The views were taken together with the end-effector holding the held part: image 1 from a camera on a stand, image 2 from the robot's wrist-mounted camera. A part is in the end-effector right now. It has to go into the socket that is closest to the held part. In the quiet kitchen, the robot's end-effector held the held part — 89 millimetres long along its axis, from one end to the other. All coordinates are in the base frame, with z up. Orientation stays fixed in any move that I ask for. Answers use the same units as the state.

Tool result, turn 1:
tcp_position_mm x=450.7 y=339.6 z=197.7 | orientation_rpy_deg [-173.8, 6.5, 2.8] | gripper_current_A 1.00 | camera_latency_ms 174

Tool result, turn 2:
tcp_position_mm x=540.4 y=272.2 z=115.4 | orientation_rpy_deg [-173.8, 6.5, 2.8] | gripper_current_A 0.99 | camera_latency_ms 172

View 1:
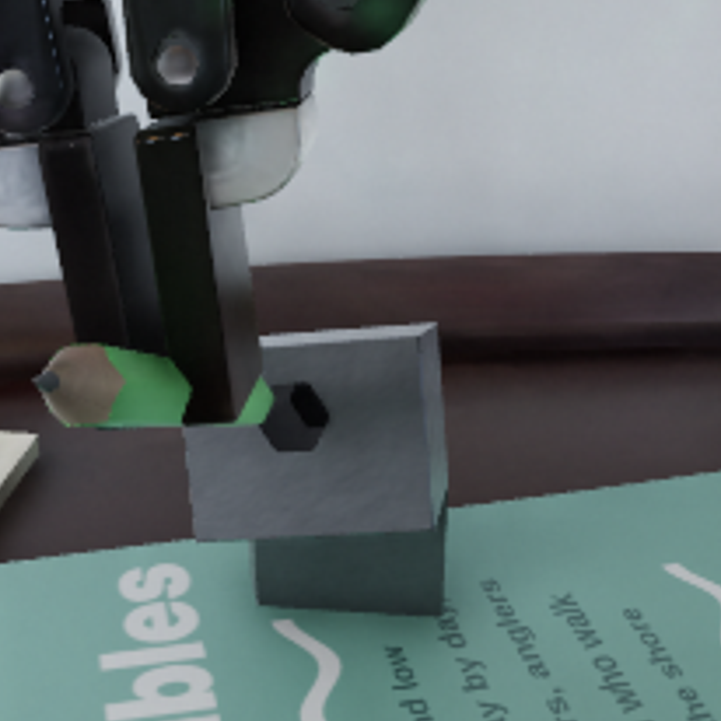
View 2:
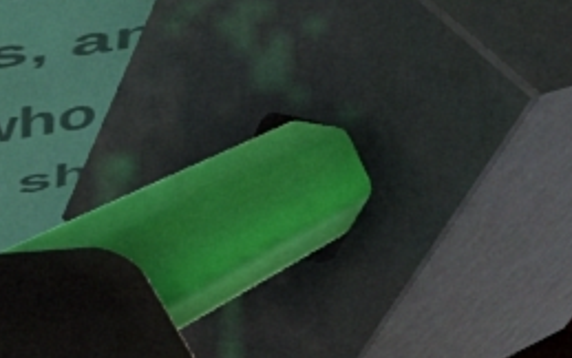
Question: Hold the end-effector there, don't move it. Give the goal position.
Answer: x=540.4 y=272.2 z=115.4
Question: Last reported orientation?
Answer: [-173.8, 6.5, 2.8]
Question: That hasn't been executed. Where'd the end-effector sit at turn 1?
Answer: x=450.7 y=339.6 z=197.7
